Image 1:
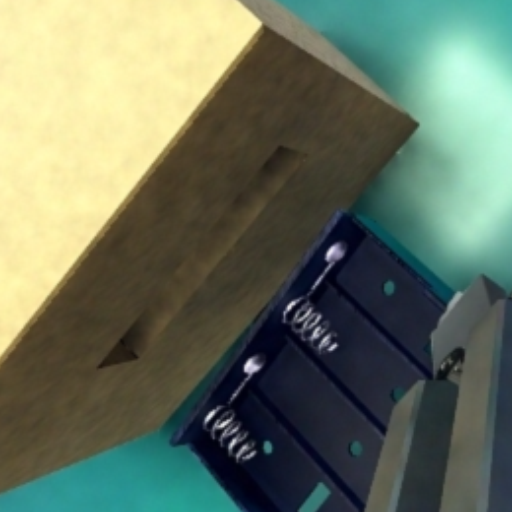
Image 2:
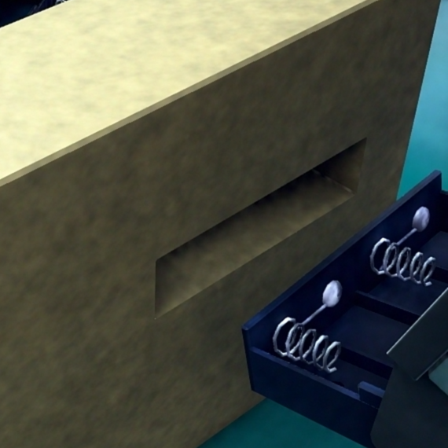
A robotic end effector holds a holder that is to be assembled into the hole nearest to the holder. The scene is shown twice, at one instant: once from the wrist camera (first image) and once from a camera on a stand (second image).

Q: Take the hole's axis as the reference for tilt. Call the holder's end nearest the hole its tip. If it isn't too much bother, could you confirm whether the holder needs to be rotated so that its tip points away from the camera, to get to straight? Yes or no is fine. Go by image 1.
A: No
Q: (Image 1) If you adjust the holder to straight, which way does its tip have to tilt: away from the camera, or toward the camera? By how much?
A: Toward the camera, 13 degrees
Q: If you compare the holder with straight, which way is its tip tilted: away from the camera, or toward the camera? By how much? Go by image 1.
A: Away from the camera, 13 degrees
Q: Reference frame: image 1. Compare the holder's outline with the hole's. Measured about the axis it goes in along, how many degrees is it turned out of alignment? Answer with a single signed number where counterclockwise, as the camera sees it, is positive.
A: +2 degrees
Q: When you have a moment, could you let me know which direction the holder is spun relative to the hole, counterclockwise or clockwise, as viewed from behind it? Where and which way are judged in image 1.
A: Counterclockwise
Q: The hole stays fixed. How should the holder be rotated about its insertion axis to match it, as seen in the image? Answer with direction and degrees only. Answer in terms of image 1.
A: clockwise 2 degrees
